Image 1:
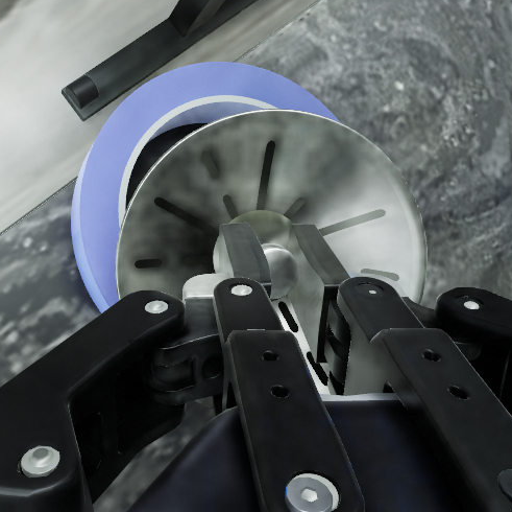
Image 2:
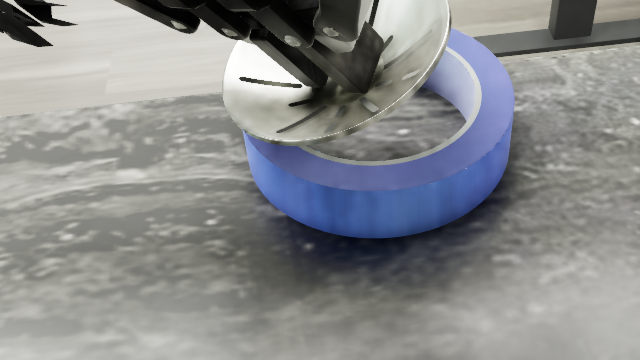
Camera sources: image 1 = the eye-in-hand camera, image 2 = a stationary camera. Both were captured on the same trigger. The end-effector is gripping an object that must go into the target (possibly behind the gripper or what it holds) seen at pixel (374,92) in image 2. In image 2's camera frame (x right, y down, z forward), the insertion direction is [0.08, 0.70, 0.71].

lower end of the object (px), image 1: (259, 255)
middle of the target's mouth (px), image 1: (238, 213)
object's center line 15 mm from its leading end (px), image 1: (270, 266)
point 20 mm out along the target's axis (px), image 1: (265, 204)
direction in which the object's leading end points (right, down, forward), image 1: [-0.03, -0.12, 0.99]
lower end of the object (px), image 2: (349, 78)
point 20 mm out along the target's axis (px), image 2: (373, 49)
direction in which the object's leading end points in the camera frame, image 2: [0.40, 0.57, 0.72]
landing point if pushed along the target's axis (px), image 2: (351, 113)
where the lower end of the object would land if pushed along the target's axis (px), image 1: (237, 259)

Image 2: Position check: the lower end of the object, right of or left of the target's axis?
left

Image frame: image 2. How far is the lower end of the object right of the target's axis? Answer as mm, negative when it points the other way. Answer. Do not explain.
-9.1

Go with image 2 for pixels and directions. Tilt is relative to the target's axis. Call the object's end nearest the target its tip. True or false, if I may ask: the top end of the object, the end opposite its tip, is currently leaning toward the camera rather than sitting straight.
True

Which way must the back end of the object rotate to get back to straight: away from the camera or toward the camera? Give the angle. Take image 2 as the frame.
Away from the camera, 6.1°

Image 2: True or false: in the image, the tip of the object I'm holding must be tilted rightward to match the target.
False

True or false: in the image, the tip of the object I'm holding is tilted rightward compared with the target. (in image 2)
True

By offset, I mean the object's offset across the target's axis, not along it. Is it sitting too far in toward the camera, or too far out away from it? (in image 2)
Too far in toward the camera

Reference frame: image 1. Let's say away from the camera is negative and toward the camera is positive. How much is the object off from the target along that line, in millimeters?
+4.9 mm

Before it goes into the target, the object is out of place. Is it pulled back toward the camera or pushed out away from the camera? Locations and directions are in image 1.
Pulled back
